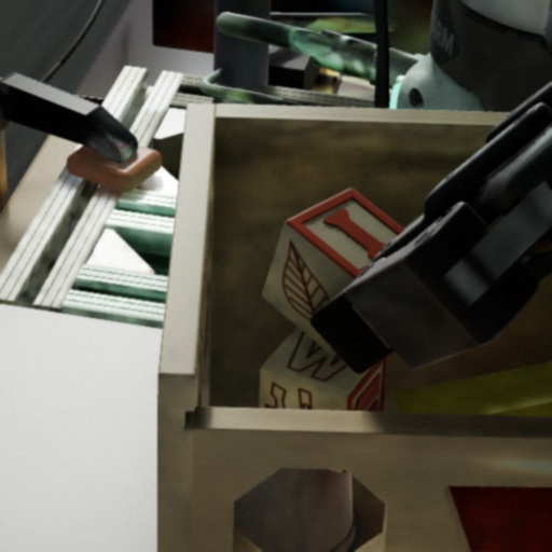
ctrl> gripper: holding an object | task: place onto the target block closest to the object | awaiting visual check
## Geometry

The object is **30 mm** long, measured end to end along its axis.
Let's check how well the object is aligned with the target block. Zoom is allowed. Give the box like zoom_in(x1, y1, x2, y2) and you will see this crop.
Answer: zoom_in(180, 120, 460, 400)
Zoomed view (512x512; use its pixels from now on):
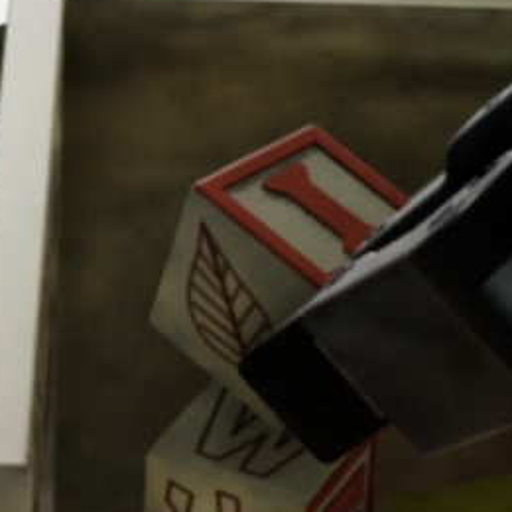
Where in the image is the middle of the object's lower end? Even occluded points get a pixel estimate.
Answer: (272, 343)
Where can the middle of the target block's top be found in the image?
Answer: (265, 431)
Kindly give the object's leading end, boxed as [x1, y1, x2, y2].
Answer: [145, 257, 397, 434]
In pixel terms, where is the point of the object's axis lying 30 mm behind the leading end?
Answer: (320, 206)
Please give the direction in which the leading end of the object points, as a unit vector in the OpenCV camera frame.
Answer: [-0.23, 0.73, 0.65]
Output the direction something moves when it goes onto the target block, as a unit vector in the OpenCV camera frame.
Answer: [-0.04, 0.83, 0.55]
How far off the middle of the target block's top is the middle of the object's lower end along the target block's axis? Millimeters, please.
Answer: 17.9 mm
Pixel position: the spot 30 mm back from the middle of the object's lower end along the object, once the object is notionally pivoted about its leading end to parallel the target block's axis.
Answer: (282, 187)
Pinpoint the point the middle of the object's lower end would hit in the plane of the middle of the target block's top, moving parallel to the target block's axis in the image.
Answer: (266, 432)
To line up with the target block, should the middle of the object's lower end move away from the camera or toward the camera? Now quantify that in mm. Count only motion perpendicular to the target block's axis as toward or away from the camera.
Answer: away, 0.3 mm
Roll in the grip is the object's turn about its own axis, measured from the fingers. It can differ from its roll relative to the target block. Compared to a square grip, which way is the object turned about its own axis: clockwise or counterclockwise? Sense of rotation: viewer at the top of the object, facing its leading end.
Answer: clockwise
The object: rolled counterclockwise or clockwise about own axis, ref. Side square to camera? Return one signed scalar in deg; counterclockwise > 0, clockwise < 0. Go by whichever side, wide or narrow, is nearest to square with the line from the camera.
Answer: -30
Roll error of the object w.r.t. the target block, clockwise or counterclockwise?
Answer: clockwise
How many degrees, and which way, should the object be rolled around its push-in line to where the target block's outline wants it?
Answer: 16° counterclockwise.
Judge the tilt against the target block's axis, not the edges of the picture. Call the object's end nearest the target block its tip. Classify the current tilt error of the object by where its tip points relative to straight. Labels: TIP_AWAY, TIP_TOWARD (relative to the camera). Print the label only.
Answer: TIP_AWAY
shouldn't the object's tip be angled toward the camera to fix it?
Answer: yes
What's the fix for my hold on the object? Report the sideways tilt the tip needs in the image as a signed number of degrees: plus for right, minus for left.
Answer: 12°
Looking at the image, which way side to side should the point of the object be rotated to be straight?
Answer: Right
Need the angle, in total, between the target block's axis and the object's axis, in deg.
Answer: 14°
